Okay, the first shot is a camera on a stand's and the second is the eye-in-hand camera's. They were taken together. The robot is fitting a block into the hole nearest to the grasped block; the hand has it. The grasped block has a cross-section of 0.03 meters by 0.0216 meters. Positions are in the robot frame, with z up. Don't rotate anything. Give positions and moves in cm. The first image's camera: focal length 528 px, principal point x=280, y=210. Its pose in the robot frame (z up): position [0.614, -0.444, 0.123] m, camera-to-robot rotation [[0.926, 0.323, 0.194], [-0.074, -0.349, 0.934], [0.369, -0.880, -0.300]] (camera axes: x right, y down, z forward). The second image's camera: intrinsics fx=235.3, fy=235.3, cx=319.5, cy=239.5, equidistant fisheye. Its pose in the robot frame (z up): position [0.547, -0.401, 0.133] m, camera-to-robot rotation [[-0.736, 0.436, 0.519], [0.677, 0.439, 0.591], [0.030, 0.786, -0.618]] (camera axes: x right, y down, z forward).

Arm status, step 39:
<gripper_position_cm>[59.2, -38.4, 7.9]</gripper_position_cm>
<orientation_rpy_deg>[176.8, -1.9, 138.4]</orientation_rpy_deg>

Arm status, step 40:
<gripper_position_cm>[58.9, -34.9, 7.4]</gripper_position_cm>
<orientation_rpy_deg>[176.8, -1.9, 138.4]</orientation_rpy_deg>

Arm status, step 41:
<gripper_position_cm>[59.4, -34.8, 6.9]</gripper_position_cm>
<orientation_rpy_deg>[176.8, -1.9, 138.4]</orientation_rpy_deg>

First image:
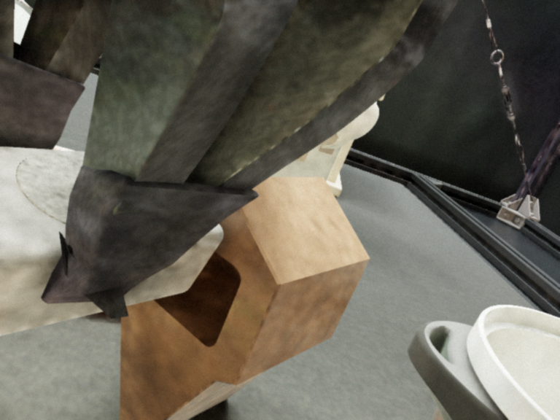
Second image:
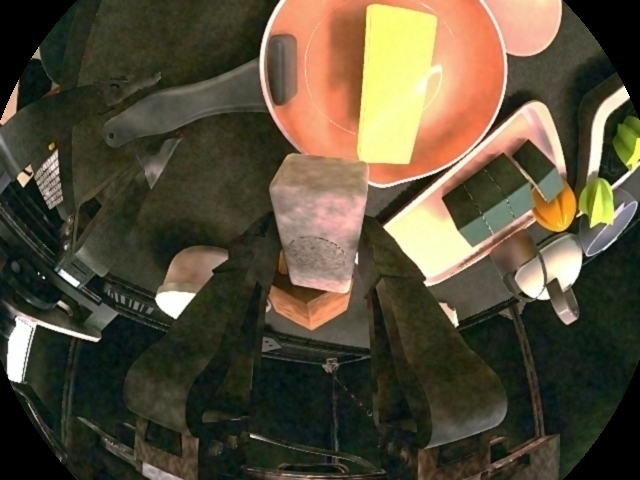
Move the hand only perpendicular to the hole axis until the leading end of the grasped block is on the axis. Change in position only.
[0.6, -0.5, -1.2]
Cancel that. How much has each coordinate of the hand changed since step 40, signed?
[0.5, 0.1, -0.5]
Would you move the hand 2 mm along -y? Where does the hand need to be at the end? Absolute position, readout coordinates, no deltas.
[59.4, -35.0, 6.9]
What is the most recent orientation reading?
[176.8, -1.9, 138.4]
